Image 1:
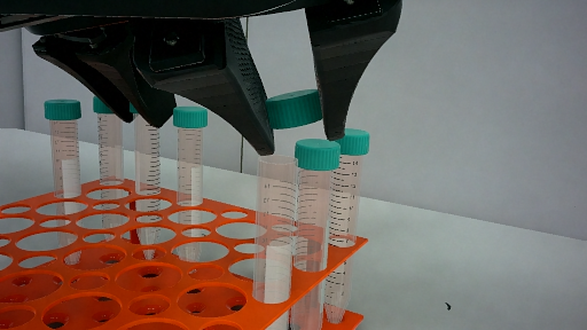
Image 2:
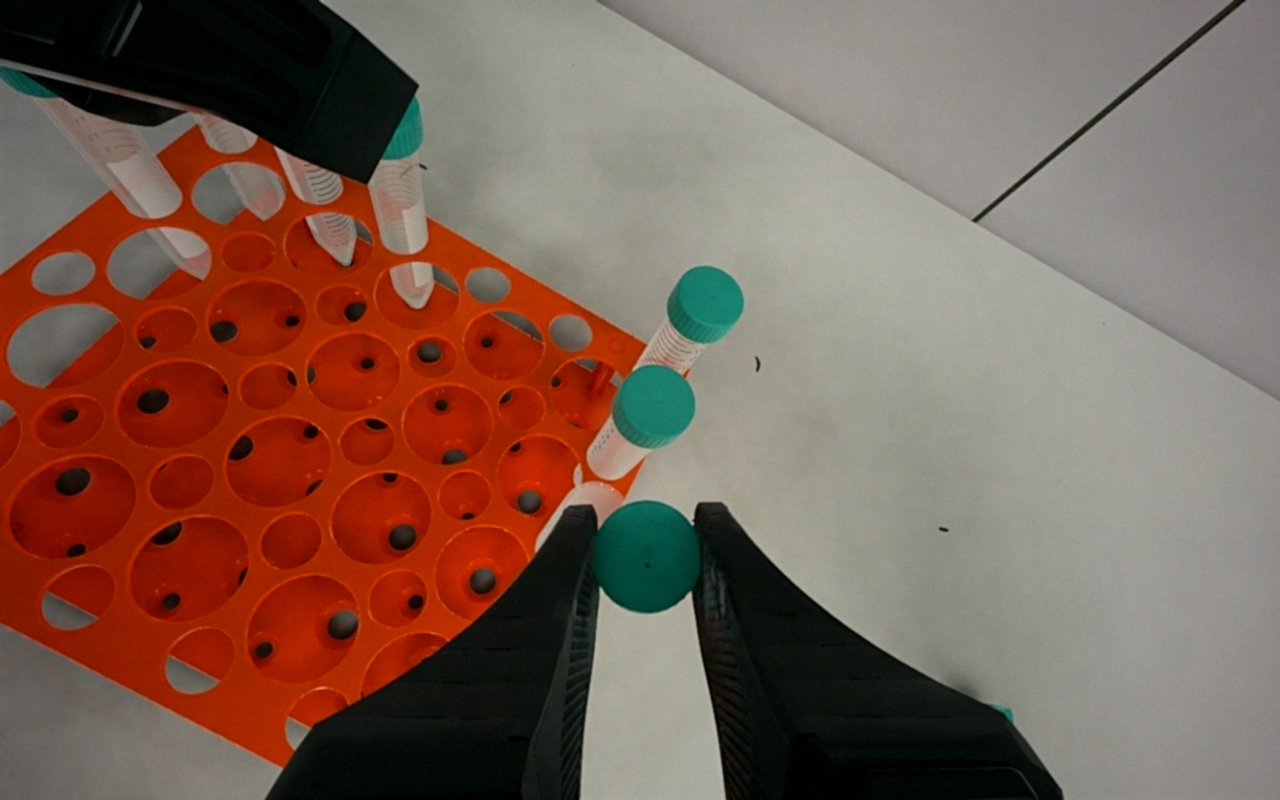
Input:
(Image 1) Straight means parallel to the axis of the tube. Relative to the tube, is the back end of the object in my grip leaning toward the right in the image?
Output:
No
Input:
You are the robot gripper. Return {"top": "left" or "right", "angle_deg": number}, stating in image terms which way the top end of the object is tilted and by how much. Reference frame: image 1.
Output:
{"top": "left", "angle_deg": 14}
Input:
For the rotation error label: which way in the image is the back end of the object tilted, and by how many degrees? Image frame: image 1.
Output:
Left, 14°
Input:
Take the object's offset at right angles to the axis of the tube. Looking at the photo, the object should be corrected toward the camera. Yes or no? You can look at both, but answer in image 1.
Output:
No
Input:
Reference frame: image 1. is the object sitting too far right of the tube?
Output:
yes
